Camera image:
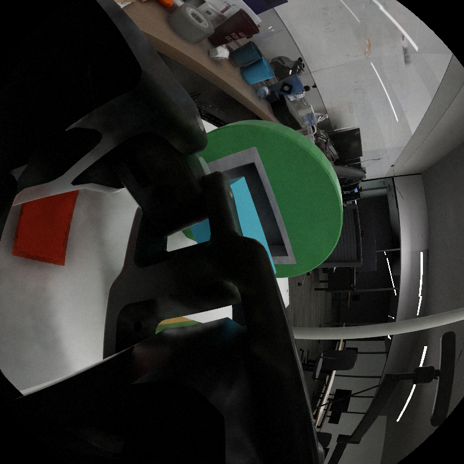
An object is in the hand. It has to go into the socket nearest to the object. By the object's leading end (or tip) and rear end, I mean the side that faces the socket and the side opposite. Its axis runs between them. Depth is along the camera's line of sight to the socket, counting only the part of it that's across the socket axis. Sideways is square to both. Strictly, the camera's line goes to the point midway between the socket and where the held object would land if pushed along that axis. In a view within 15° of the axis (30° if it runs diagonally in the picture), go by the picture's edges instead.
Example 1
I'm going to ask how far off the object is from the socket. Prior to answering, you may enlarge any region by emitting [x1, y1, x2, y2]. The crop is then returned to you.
[150, 160, 320, 330]
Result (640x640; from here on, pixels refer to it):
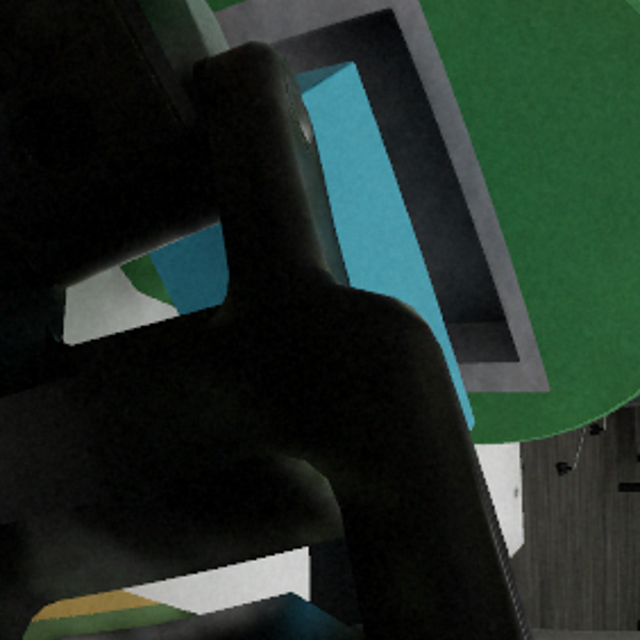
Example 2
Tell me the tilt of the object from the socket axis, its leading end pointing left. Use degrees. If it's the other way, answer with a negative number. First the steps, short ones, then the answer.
Leading end at (341, 264)
10 mm back along its center line: (307, 298)
If it were straight, that would be at (315, 303)
The difference has a component of 9.9 px left
At about 6.54 px/mm, that's 9.9 / 6.54 = 1.5 mm
Its rear end leans asin(1.5 / 10) = 9° that way, so its leading end points right
=> -9
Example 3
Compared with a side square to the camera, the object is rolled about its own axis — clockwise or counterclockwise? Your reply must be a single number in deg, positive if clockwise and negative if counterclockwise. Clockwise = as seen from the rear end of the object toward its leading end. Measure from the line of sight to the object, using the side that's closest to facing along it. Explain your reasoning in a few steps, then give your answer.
Across its leading end, its midline runs from (269, 80) to (399, 413)
Square to the camera, that would run from (205, 128) to (476, 401)
So it's rolled about 33° clockwise
=> +33
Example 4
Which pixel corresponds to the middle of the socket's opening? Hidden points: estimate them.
(369, 218)
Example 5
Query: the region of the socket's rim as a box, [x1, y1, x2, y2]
[202, 7, 520, 364]
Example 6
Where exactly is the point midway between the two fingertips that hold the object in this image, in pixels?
(310, 300)
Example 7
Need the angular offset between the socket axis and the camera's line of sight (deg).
42
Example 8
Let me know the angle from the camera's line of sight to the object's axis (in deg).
48
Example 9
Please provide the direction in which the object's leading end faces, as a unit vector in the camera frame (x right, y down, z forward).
[0.55, -0.53, 0.64]
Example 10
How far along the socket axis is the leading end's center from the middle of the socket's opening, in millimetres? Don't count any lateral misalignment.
13.0 mm
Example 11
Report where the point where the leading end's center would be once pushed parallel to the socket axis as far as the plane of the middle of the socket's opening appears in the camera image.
(370, 219)
